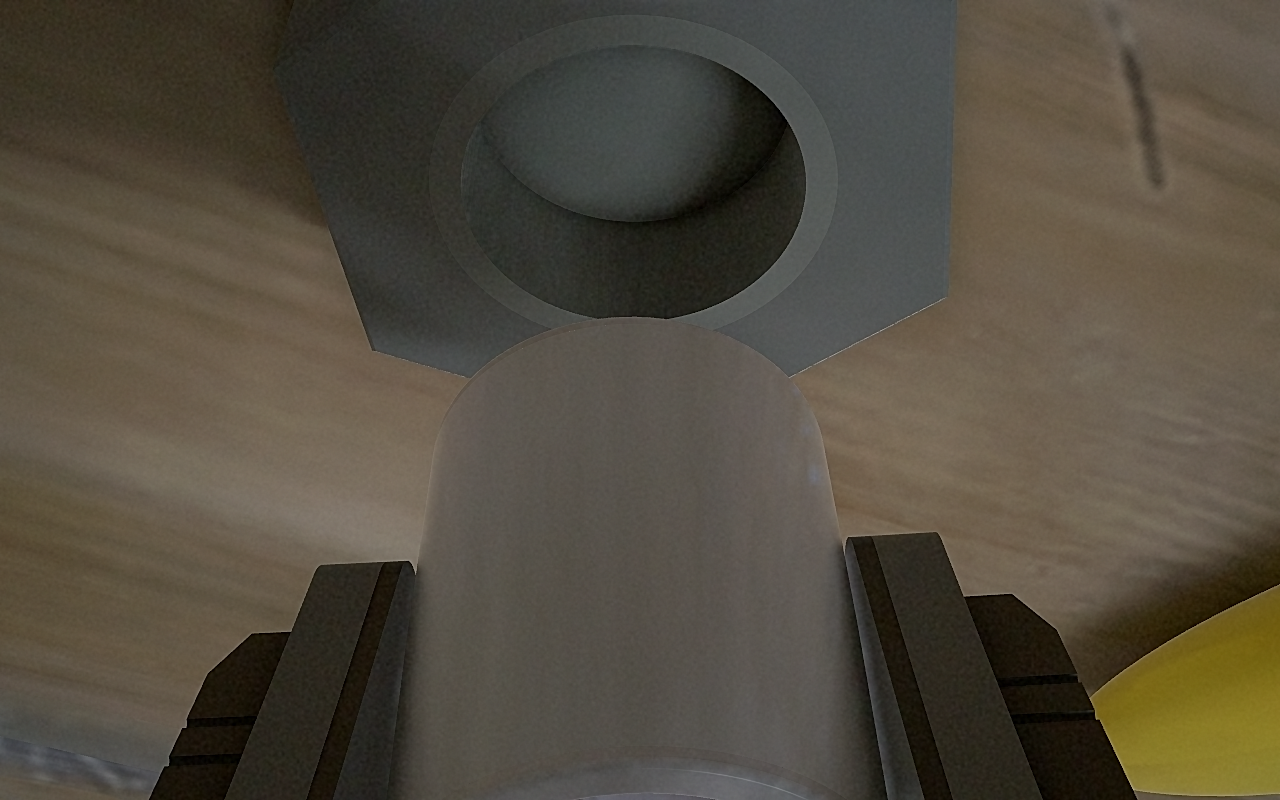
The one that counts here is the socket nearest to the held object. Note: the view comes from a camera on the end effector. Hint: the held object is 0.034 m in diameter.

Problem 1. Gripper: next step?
Tilt the held object's back end 7 degrees away from the camera, pivoting on its leading end. Shift the held object 3.2 mm toward the camera. Then slide it straight in.
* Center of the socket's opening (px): (633, 194)
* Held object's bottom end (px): (629, 472)
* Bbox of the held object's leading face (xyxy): [434, 313, 824, 606]
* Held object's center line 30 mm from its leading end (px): (635, 754)
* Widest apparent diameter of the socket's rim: 345 px
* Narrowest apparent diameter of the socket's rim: 275 px
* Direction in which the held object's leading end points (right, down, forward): [-0.02, -0.63, 0.78]
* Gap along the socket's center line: 34.8 mm
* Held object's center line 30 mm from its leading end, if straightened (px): (627, 781)
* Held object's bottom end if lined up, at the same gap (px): (632, 447)
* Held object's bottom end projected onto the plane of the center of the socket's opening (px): (630, 219)
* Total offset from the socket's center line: 3.2 mm
